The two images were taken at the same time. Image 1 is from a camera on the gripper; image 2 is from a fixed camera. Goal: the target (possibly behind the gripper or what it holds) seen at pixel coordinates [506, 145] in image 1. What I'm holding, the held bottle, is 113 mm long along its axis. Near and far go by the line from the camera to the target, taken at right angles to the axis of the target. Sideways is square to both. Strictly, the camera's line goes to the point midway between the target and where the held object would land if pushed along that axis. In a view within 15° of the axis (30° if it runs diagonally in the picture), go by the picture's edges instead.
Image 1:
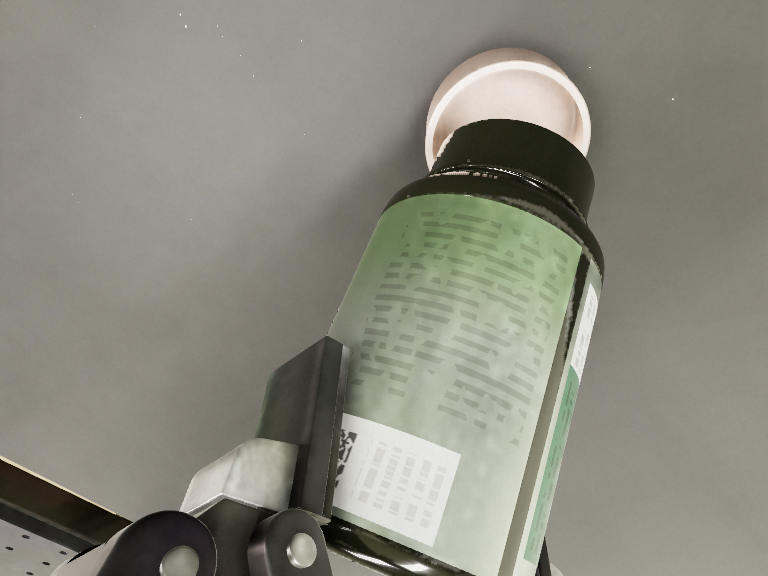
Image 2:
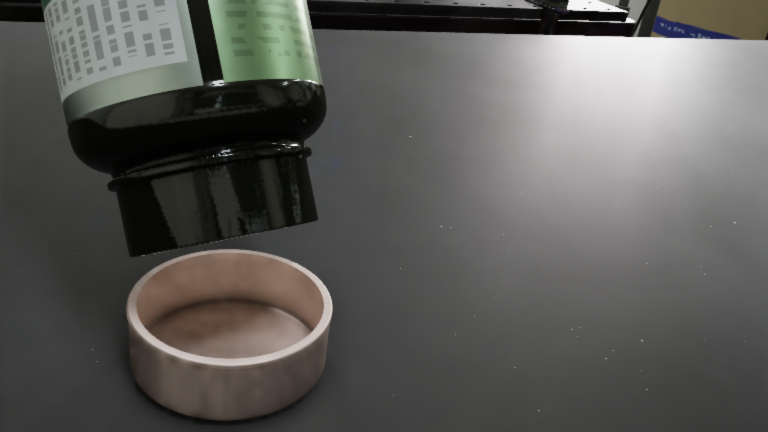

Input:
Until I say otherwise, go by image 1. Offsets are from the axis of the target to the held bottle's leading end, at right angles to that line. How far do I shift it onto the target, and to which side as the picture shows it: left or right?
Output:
0.8 mm to the right
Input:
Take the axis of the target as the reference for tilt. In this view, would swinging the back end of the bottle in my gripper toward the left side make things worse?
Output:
Yes
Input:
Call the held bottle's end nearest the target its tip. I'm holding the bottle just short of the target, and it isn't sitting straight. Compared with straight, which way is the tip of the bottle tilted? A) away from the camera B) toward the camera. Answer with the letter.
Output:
B
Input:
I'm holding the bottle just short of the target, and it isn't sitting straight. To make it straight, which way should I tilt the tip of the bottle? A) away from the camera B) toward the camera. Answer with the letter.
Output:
A
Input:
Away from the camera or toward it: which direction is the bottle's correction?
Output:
Toward the camera.
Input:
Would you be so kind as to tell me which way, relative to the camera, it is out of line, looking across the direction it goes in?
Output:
Away from the camera
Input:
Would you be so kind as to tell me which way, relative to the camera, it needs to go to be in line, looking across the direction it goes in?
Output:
Toward the camera
